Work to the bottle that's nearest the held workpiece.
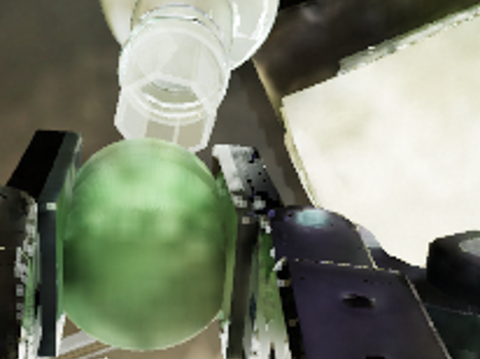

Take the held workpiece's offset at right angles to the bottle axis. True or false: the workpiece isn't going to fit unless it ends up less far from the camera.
False

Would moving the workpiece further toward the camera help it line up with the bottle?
No

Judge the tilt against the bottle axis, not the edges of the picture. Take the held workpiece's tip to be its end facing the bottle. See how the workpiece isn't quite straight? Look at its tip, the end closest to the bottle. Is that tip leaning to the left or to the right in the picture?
Left

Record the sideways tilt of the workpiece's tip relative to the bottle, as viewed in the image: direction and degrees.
Left, 5°

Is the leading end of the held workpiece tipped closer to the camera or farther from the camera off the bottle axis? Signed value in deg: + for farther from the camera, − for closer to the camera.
7

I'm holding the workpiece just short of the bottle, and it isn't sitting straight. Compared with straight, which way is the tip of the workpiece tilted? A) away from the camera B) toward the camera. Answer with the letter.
A

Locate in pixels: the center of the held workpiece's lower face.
(145, 205)

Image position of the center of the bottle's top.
(164, 118)

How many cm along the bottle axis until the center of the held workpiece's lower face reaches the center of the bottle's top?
3.13 cm

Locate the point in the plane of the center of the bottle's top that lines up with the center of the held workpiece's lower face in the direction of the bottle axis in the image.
(163, 111)

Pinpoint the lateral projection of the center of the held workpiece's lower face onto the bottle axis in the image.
(146, 213)

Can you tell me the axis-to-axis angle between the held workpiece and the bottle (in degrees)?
9°
